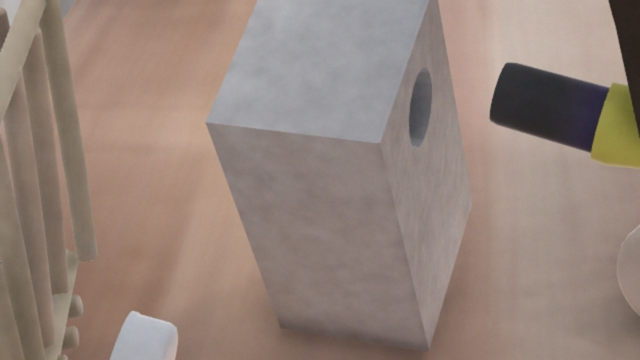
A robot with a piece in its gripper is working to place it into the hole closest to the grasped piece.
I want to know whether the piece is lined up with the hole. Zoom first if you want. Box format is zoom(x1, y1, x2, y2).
zoom(290, 0, 640, 350)
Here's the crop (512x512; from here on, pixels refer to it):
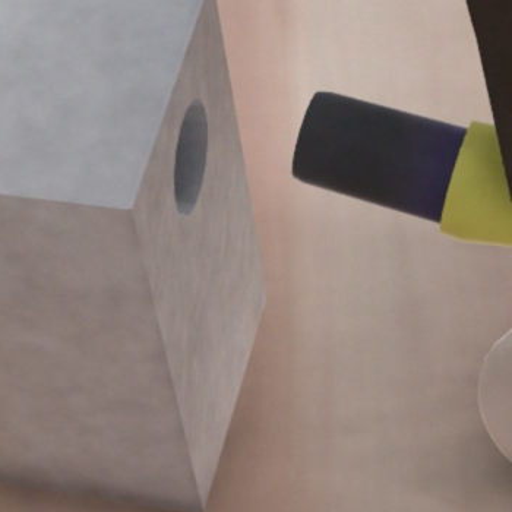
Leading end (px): (305, 134)
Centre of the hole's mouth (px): (191, 157)
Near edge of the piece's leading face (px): (298, 133)
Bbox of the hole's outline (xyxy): [173, 99, 207, 216]
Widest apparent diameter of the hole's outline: 118 px
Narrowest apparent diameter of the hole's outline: 31 px
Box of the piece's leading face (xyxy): [290, 89, 320, 178]
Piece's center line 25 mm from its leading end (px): (471, 180)
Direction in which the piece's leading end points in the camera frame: [-0.93, -0.28, 0.25]
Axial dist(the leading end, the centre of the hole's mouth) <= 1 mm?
No
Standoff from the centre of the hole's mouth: 17.7 mm
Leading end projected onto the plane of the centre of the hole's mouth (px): (190, 121)
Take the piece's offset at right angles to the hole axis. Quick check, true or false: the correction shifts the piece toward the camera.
False
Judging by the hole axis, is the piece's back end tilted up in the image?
No
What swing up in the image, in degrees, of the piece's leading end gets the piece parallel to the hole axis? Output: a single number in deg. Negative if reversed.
-9
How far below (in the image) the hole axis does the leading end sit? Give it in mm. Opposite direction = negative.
-5.4
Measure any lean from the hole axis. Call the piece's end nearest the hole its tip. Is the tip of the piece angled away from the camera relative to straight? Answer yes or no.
no
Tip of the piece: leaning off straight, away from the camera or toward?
Toward
